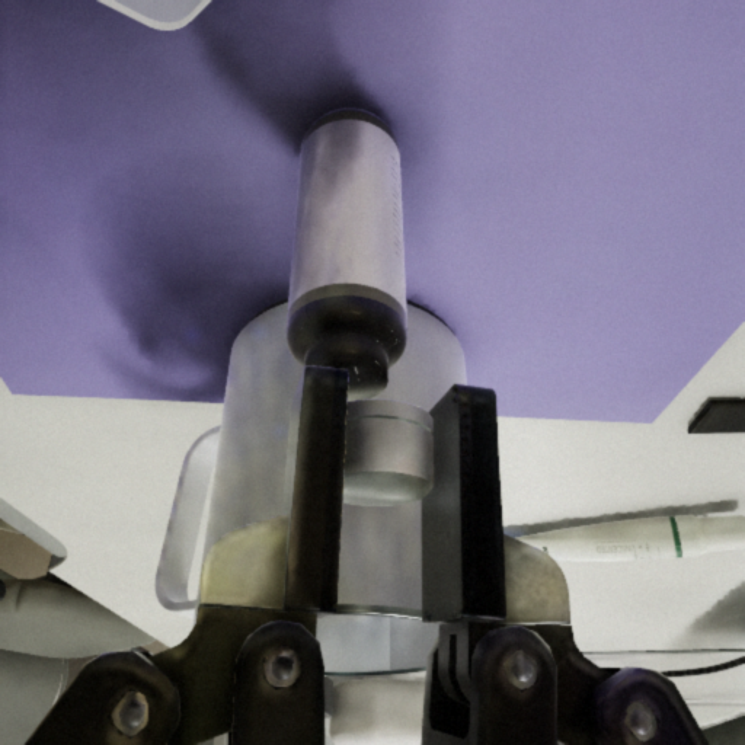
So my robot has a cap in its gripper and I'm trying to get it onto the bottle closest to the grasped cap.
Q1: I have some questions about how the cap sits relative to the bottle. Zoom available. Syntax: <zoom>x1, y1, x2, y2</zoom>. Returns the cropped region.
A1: <zoom>230, 260, 490, 520</zoom>
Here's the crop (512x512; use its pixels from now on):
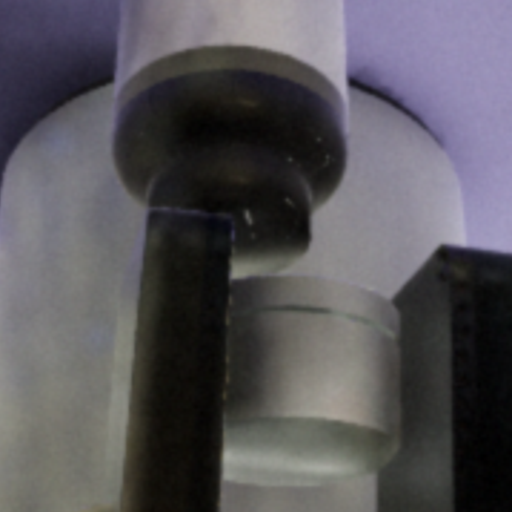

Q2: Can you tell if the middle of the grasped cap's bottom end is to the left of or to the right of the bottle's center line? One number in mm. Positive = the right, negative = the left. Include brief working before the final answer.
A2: Leading end at (288, 319), bottle at (228, 238)
Gap along the axis ≈ 7.1 mm
Pushed straight on, it lands at (287, 256)
Its miss has a component of 59.8 px to the right
Scale that way ≈ 10.2 px/mm
Offset = 59.8 / 10.2 = 5.9 mm
Answer: +5.9

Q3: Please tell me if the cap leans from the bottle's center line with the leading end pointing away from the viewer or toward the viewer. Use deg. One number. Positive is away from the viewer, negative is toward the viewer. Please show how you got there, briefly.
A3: If it were straight, the cap would be seen about 61° from end-on
It's seen about 67° from end-on
Its rear end leans 67 - 61 = 6° away from the viewer, so its leading end points toward the viewer
Answer: -6

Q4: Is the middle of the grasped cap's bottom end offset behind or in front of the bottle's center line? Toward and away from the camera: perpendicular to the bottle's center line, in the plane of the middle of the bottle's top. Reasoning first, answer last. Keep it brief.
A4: Leading end at (288, 319), bottle at (228, 238)
Gap along the axis ≈ 7.1 mm
Pushed straight on, it lands at (287, 256)
Its miss has a component of 18.0 px away from the viewer
Scale that way ≈ 5.51 px/mm
Offset = 18.0 / 5.51 = 3.3 mm
Answer: Behind
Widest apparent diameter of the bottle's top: 166 px
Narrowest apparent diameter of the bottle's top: 91 px
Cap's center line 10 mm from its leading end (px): (287, 419)
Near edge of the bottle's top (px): (226, 190)
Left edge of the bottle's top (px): (144, 237)
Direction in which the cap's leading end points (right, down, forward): [0.01, -0.89, 0.46]
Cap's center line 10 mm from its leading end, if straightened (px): (288, 415)
